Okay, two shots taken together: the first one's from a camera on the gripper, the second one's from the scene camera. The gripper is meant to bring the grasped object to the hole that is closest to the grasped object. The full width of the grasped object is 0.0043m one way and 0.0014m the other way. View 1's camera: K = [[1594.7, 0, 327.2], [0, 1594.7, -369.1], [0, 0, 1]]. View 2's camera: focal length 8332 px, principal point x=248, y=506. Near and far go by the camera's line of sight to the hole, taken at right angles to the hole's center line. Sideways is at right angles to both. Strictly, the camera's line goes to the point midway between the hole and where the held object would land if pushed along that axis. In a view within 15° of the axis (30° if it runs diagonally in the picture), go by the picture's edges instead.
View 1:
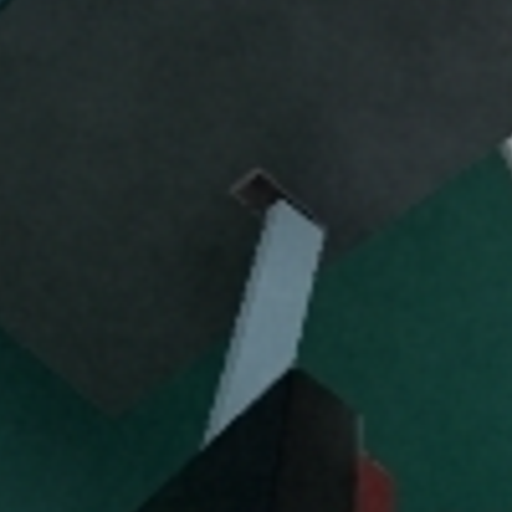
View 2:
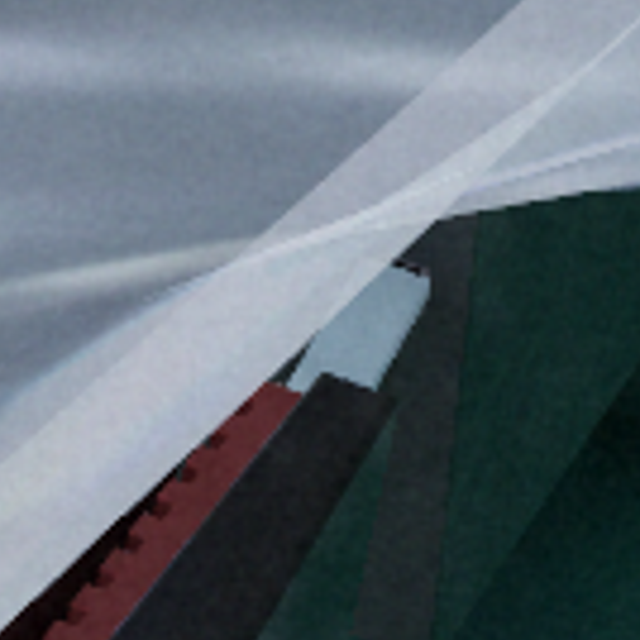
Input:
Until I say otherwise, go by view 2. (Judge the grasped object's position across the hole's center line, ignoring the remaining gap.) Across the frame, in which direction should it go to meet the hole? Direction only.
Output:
left

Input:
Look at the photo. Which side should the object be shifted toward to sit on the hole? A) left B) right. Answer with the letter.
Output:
A

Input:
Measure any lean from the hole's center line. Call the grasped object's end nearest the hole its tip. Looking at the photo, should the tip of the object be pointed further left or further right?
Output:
It should be pointed further right.

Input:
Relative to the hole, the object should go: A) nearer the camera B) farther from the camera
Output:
B
